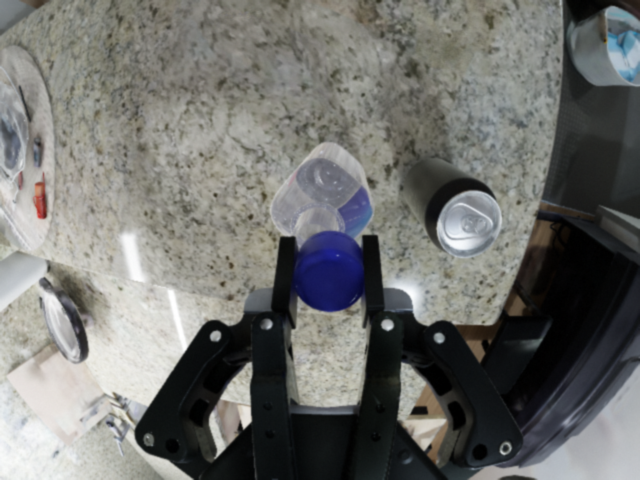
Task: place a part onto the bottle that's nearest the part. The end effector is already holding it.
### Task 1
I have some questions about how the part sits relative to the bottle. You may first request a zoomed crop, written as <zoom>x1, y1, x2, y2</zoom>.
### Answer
<zoom>240, 180, 390, 330</zoom>
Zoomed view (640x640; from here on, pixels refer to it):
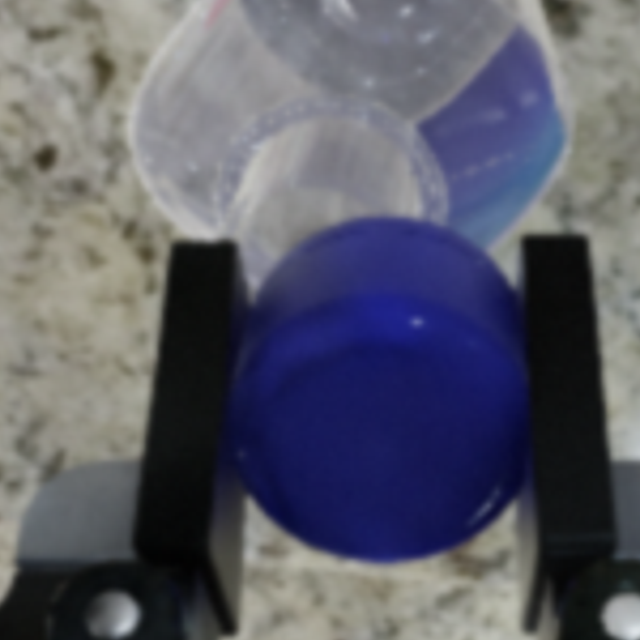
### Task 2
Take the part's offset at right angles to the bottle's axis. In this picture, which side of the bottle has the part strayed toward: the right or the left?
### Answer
It has strayed toward the right.
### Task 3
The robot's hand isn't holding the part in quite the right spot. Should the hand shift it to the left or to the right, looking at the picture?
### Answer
It should shift it to the left.
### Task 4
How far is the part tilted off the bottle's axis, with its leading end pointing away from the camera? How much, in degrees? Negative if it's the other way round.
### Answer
1
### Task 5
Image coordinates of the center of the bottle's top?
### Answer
[314, 268]
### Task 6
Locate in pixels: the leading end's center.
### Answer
[387, 344]
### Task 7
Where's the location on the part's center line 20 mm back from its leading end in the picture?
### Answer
[381, 439]
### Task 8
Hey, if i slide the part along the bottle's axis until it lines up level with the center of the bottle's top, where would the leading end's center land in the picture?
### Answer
[394, 273]
